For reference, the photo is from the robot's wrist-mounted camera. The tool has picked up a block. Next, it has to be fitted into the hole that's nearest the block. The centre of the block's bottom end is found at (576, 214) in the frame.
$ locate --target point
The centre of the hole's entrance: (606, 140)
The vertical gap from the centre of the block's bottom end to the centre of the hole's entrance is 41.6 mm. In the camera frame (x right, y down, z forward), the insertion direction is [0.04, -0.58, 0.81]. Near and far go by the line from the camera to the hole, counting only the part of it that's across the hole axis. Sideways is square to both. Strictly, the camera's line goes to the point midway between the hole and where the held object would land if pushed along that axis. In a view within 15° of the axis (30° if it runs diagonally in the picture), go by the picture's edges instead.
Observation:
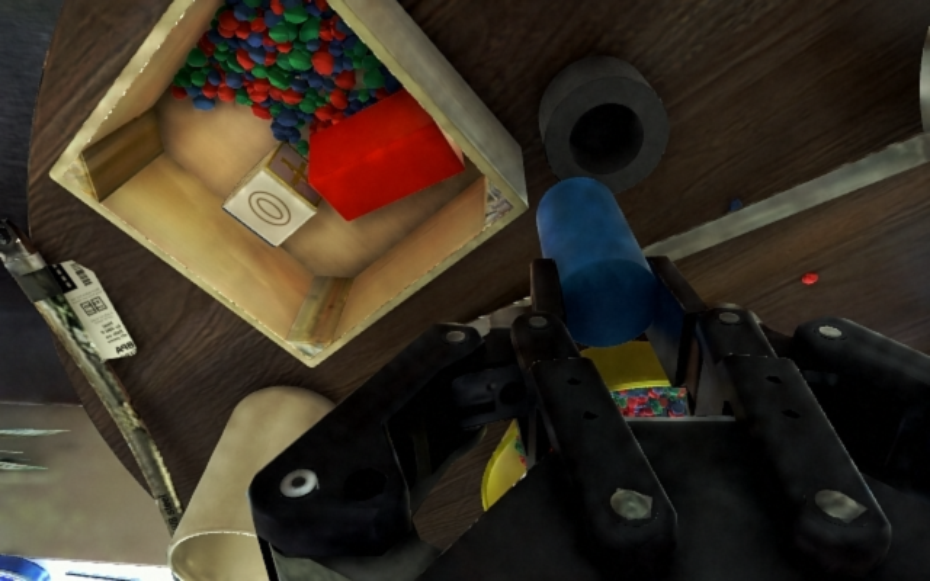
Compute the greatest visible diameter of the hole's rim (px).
78 px

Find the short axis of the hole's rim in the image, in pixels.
67 px

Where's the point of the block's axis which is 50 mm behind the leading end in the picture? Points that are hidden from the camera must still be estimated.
(600, 287)

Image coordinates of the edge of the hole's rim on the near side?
(595, 106)

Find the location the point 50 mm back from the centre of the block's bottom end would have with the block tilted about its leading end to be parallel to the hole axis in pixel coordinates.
(597, 296)

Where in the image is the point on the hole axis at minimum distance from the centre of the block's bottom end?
(626, 184)

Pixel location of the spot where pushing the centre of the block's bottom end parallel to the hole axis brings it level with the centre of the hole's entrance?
(563, 167)

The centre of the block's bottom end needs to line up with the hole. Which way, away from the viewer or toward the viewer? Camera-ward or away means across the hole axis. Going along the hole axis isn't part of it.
toward

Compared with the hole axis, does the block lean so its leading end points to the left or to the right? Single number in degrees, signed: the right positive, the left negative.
-1.8

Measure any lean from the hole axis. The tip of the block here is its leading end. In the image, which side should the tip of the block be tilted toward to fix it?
Right

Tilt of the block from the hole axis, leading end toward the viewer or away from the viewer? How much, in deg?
away, 3.4°

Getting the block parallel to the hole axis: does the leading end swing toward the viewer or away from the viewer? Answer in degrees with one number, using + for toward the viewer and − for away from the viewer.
3.4
